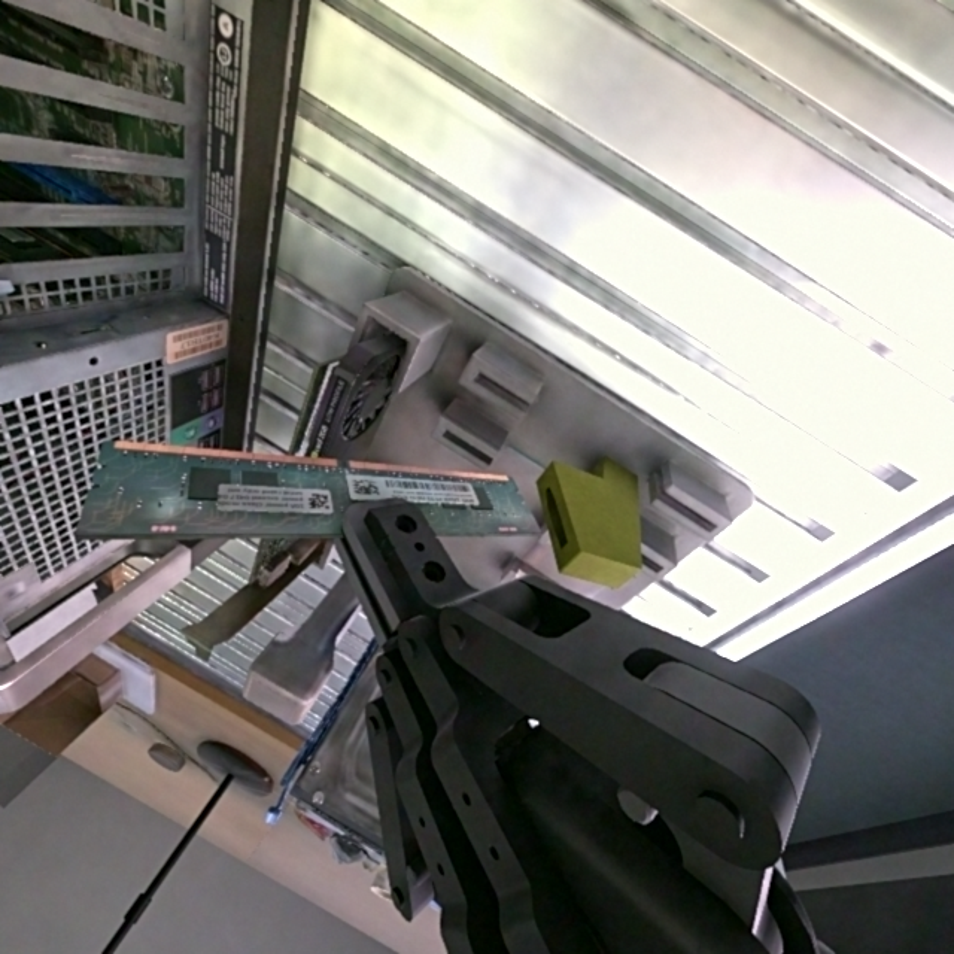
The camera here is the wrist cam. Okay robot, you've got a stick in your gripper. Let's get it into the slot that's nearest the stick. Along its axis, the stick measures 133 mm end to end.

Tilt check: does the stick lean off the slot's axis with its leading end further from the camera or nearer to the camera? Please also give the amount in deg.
13 degrees further

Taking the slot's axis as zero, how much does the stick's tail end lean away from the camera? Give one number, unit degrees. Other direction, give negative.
-13

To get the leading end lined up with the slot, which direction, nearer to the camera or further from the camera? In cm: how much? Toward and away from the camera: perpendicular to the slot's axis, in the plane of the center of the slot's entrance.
0.0 cm

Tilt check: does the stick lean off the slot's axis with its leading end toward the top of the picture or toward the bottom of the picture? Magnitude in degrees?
12 degrees up

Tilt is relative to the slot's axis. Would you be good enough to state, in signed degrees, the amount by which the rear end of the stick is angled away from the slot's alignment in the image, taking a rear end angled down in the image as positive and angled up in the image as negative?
+12°

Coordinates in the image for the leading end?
(525, 504)

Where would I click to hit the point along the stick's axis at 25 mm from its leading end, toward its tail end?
(474, 502)

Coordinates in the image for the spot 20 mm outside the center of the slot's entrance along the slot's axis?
(514, 502)

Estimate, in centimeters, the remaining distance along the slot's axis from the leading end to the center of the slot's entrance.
1.5 cm

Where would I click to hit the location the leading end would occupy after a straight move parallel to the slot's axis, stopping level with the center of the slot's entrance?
(555, 514)

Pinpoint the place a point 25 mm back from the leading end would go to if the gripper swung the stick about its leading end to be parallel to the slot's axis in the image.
(471, 486)
